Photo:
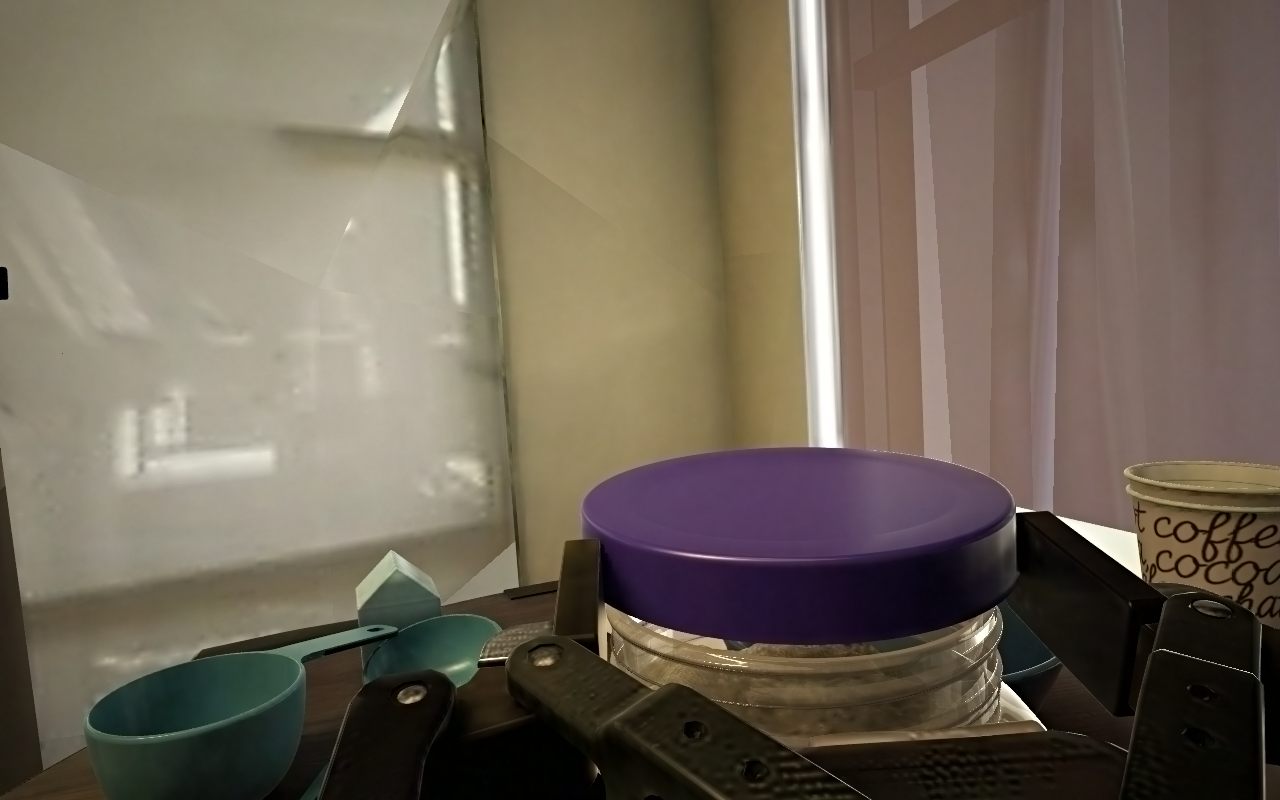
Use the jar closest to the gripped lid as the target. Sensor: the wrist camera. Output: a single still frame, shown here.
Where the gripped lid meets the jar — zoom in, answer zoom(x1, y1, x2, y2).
zoom(400, 100, 1100, 800)
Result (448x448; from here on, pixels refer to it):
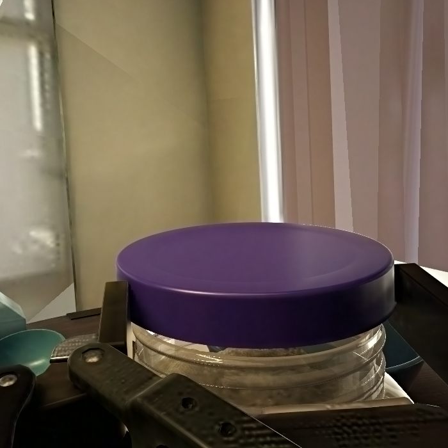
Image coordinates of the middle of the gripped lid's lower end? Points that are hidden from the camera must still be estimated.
(248, 288)
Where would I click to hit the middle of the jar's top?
(252, 308)
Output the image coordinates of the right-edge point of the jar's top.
(380, 309)
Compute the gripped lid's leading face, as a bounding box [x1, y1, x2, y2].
[116, 253, 396, 348]
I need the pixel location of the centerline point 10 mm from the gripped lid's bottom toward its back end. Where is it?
(247, 261)
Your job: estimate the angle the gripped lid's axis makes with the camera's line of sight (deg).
71°
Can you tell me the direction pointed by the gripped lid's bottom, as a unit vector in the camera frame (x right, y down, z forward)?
[0.06, 0.99, 0.14]
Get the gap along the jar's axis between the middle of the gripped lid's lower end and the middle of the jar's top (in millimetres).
7.8 mm
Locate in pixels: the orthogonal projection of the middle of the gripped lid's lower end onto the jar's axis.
(252, 287)
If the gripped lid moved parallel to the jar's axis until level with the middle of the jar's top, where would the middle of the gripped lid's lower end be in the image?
(249, 309)
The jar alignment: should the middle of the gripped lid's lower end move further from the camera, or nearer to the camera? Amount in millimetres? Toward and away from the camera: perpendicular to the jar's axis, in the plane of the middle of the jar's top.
Further, 1.3 mm
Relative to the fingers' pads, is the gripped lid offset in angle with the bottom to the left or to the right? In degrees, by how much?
0°
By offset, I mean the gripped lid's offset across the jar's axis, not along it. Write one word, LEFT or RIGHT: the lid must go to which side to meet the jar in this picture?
RIGHT
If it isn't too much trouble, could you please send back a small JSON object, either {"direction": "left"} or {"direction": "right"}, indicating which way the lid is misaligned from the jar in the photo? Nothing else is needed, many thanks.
{"direction": "left"}
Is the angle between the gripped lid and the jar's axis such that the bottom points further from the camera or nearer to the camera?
Further
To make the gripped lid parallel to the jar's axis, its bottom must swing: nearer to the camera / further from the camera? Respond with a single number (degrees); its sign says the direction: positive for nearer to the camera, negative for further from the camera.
4
